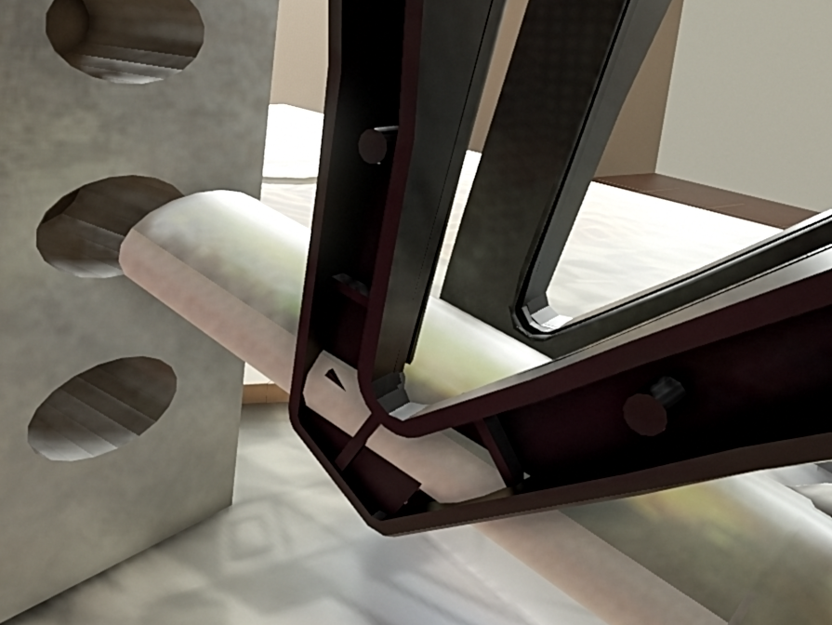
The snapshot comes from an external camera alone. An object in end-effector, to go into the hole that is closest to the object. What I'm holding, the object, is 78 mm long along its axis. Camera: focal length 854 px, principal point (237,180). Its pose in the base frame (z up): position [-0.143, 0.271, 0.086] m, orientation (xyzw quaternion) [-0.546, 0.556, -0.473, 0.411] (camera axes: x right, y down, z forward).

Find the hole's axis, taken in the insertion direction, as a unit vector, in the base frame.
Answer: [0.74, 0.68, 0.00]
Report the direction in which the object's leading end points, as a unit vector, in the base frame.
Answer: [0.74, 0.65, 0.18]
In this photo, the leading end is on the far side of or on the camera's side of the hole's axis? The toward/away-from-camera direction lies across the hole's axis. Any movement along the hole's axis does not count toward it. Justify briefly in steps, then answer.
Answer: Leading end at (194,235), hole at (119,226)
Gap along the axis ≈ 15.0 mm
Pushed straight in, it lands at (117,209)
Its miss has a component of 7.3 px towards the camera
Scale that way ≈ 5.57 px/mm
Offset = 7.3 / 5.57 = 1.3 mm
So: Camera's side
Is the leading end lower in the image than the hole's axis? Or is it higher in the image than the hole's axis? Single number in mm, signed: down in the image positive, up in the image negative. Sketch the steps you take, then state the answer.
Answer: Leading end at (194,235), hole at (119,226)
Gap along the axis ≈ 15.0 mm
Pushed straight in, it lands at (117,209)
Its miss has a component of 15.1 px up in the image
Scale that way ≈ 7.42 px/mm
Offset = 15.1 / 7.42 = 2.0 mm
So: -2.0
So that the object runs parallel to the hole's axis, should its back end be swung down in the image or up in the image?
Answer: Up
